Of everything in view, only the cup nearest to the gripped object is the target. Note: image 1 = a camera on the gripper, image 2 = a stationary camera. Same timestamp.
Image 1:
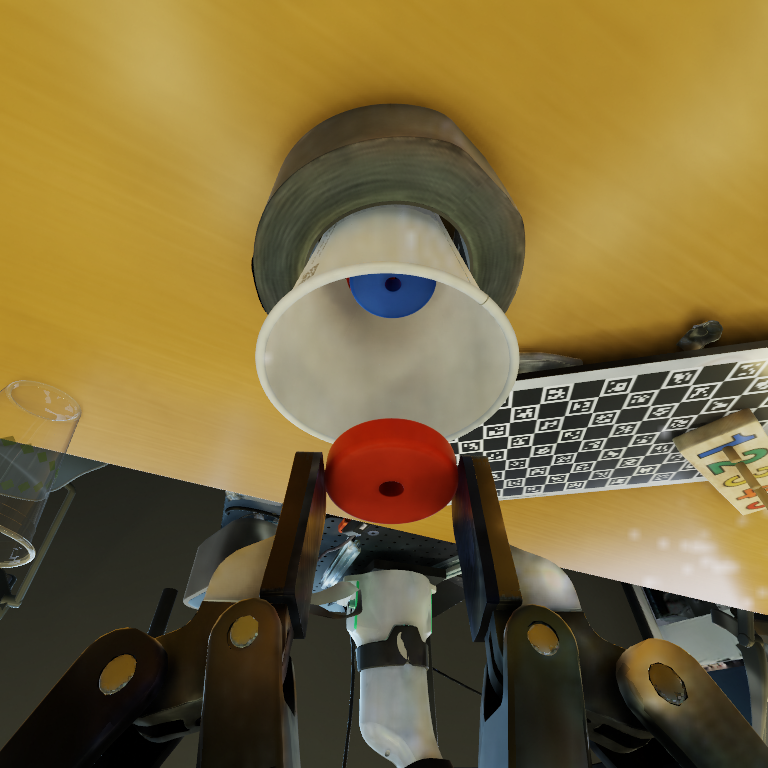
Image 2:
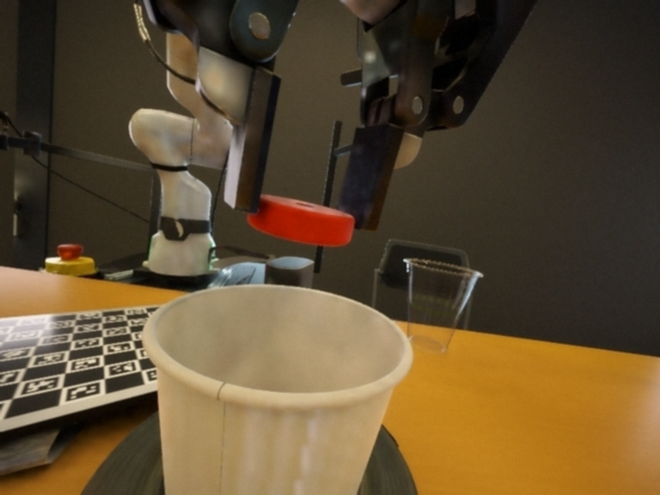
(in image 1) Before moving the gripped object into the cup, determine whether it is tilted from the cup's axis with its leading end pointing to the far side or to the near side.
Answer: Far side

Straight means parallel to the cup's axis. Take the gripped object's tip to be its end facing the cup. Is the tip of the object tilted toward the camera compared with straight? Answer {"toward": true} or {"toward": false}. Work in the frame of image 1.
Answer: {"toward": false}
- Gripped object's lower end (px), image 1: (391, 461)
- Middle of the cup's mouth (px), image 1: (388, 380)
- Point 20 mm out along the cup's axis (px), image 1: (389, 425)
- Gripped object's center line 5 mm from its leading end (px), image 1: (391, 474)
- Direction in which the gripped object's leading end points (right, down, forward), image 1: [0.01, -0.63, 0.78]
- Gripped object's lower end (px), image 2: (299, 232)
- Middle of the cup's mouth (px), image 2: (289, 318)
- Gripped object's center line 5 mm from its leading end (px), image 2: (302, 218)
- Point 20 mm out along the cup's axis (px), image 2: (296, 266)
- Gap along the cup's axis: 32.7 mm
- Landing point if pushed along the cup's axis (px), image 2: (287, 318)
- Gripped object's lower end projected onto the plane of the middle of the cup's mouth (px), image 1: (389, 381)
